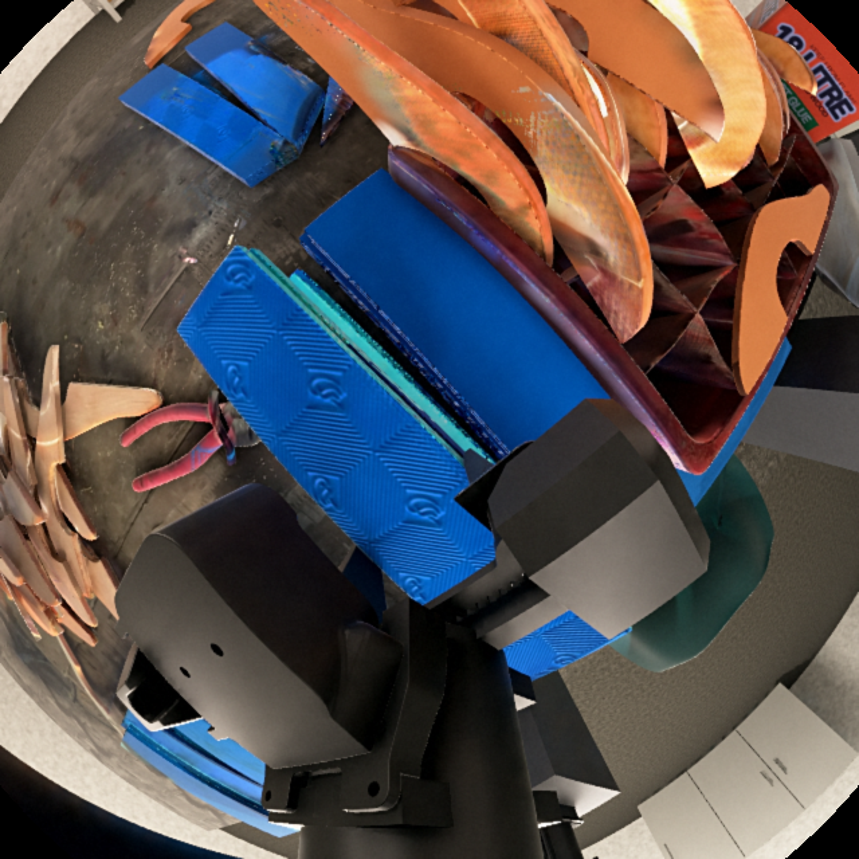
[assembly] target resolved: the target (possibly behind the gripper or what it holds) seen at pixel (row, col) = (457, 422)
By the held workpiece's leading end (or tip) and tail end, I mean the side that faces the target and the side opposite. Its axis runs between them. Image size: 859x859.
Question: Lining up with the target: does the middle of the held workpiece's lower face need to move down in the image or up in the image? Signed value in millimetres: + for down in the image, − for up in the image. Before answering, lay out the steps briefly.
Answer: Leading end at [416, 480], target at [422, 457]
Gap along the axis ≈ 49.0 mm
Pushed straight on, it lands at [414, 459]
Its miss has a component of 2.7 px down in the image
Scale that way ≈ 1.55 px/mm
Offset = 2.7 / 1.55 = 1.7 mm
Answer: -1.7
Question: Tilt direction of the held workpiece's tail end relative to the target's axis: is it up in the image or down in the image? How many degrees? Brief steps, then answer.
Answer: Leading end at [416, 480]
20 mm back along its center line: [409, 498]
If it were straight, that would be at [417, 492]
The difference has a component of 6.7 px down in the image
At about 2.07 px/mm, that's 6.7 / 2.07 = 3.2 mm
Its tail end leans asin(3.2 / 20) = 9° that way, so its leading end points up in the image
Answer: 9 degrees down
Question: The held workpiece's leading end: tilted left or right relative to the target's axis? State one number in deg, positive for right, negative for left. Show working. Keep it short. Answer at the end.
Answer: Leading end at [416, 480]
20 mm back along its center line: [409, 498]
If it were straight, that would be at [417, 492]
The difference has a component of 8.1 px left
At about 2.18 px/mm, that's 8.1 / 2.18 = 3.7 mm
Its tail end leans asin(3.7 / 20) = 11° that way, so its leading end points right
Answer: 11
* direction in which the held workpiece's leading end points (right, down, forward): [0.12, -0.29, 0.95]
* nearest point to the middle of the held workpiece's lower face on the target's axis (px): [427, 477]
